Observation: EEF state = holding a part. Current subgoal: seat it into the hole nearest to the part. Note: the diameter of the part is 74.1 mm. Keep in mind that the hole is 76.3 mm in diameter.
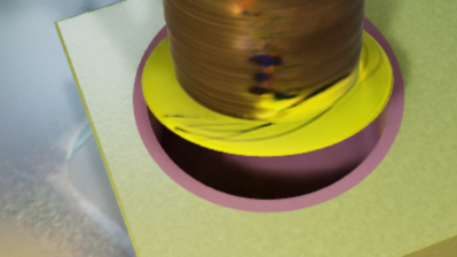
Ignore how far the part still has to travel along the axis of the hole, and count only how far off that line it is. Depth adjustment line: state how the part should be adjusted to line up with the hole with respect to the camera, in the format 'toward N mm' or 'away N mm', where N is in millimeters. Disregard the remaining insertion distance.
away 3.2 mm

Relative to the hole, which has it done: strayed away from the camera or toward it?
toward

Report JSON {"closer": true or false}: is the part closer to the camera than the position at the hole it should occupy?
{"closer": true}

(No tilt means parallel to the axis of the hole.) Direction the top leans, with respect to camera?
Away from the camera.

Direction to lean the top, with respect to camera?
Toward the camera.
